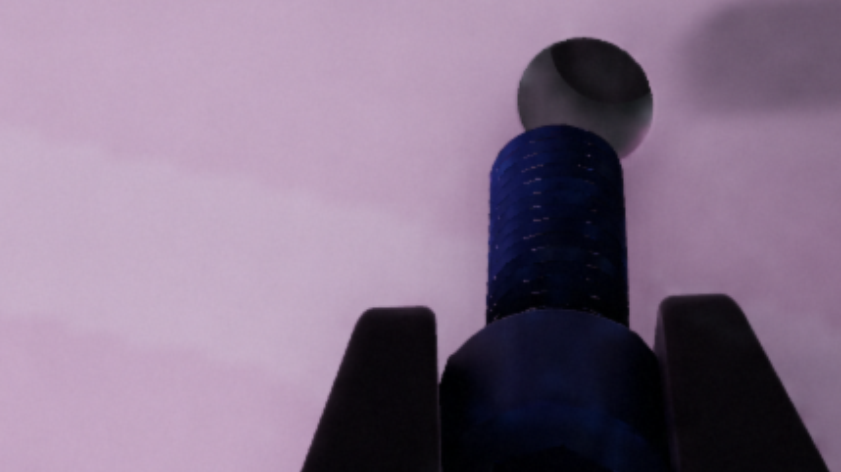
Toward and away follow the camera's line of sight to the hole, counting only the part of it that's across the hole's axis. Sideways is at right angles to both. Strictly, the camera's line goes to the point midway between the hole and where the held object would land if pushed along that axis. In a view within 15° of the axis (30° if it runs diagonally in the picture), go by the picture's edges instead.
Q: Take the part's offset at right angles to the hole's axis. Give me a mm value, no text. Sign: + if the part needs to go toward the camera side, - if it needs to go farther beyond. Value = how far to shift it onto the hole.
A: 1
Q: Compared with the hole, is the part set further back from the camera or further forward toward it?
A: Further back
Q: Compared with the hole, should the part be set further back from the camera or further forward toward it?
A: Further forward
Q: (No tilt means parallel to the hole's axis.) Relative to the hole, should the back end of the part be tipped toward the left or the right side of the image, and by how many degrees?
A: Toward the left side, 13.6 degrees
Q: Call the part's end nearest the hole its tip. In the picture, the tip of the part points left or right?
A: left
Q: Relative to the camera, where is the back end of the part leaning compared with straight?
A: Away from the camera
